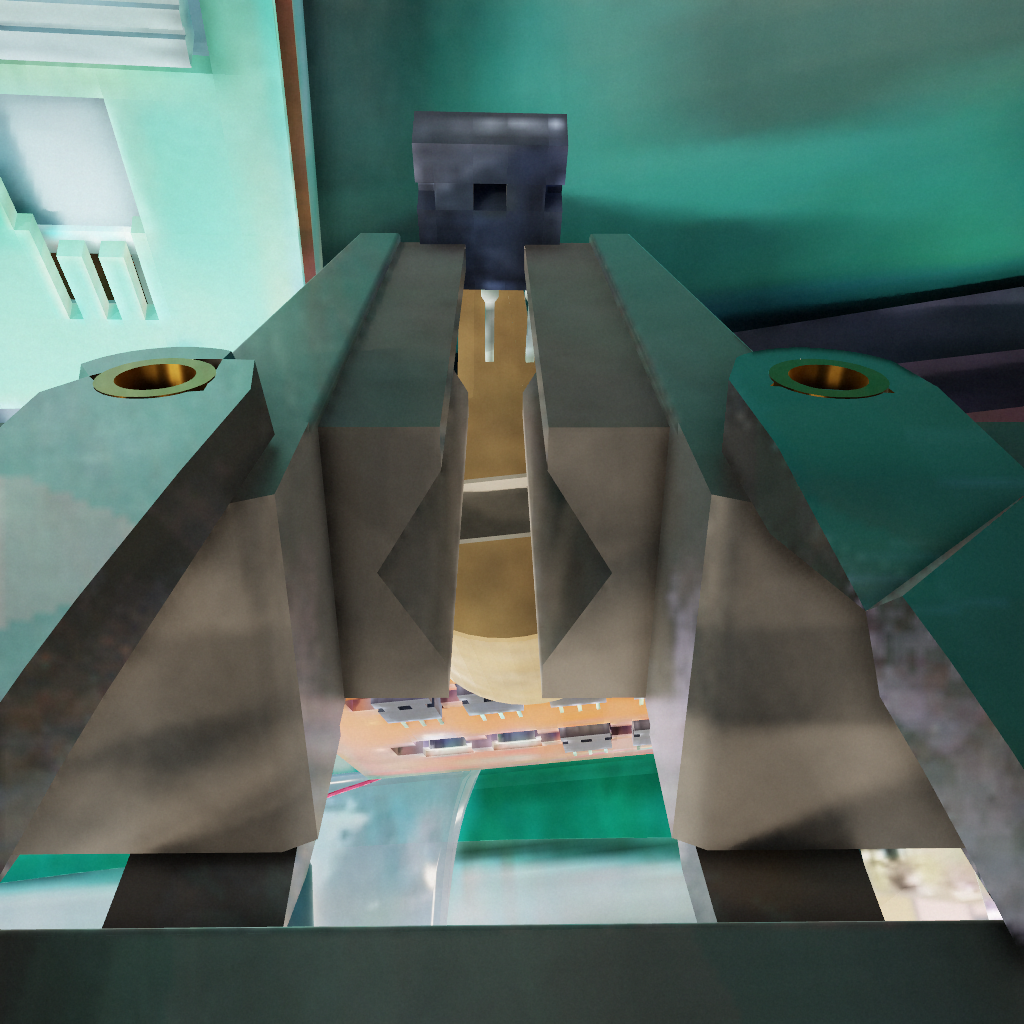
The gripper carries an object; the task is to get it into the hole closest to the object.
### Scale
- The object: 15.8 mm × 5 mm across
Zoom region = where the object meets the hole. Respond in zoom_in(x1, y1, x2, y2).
zoom_in(280, 30, 870, 620)
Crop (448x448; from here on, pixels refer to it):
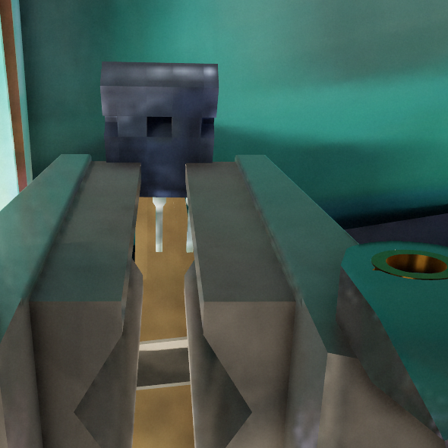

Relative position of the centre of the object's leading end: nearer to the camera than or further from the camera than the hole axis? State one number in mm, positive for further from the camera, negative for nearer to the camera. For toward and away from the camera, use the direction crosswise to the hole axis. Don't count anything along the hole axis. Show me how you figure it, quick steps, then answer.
Leading end at (159, 250), hole at (172, 361)
Gap along the axis ≈ 18.4 mm
Pushed straight in, it lands at (170, 304)
Its miss has a component of 56.7 px further from the camera
Scale that way ≈ 4.39 px/mm
Offset = 56.7 / 4.39 = 12.9 mm
Answer: 12.9

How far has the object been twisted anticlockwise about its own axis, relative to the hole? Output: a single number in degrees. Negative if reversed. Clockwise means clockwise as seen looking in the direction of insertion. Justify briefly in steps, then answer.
Across its leading end, its midline runs from (125, 250) to (192, 251)
Matched to the hole, that would run from (125, 252) to (192, 249)
So it's rolled about 4° clockwise
Answer: -4

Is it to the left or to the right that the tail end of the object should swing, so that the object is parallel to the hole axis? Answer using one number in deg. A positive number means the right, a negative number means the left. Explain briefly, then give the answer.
Leading end at (159, 250)
30 mm back along its center line: (159, 114)
If it were straight, that would be at (133, 125)
The difference has a component of 28.2 px to the right
At about 7.05 px/mm, that's 28.2 / 7.05 = 4.0 mm
Its tail end leans asin(4.0 / 30) = 8° that way, so its leading end points to the left
Answer: -8

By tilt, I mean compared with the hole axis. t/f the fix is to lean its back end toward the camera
true

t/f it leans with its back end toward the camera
false
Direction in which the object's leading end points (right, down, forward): [-0.02, 0.51, 0.86]
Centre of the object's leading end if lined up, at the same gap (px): (160, 313)
